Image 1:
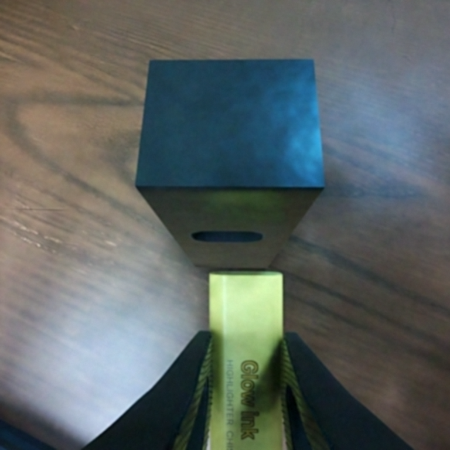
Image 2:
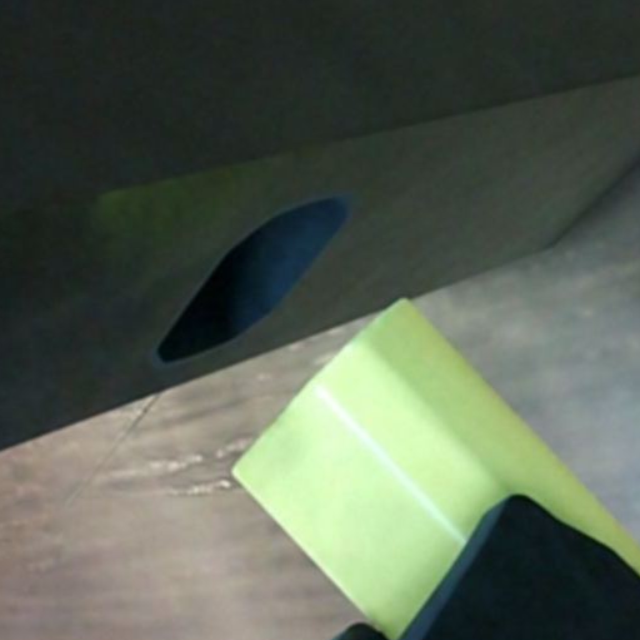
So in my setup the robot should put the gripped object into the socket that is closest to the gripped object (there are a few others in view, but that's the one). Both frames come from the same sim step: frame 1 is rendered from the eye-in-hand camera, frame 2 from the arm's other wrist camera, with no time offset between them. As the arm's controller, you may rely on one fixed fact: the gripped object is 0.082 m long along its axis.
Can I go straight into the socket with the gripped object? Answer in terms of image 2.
No. Tilt the gripped object's back end 10 degrees to the left and 8 degrees nearer to the camera, pivoting on its leading end. Move the gripped object 0.009 m further from the camera. Then guide it straight in.
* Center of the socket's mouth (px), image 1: (227,237)
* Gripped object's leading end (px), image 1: (245,273)
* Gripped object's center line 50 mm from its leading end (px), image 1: (245,429)
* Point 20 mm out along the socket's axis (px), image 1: (226,292)
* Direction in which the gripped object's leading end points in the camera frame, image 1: [0.00, -1.00, 0.07]
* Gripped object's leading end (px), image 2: (314,387)
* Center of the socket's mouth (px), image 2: (252,283)
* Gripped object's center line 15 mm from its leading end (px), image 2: (432,512)
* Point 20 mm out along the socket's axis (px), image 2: (364,453)
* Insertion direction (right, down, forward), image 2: [-0.55, -0.80, 0.22]
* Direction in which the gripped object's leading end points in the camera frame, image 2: [-0.69, -0.72, 0.06]
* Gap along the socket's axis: 0.014 m
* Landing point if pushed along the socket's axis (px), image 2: (230,259)
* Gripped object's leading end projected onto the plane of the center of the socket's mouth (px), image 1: (245,232)
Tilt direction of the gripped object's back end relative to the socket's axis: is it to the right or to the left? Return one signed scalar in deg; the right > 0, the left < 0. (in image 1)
0
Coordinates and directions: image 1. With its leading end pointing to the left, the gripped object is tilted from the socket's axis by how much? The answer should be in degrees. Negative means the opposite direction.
0
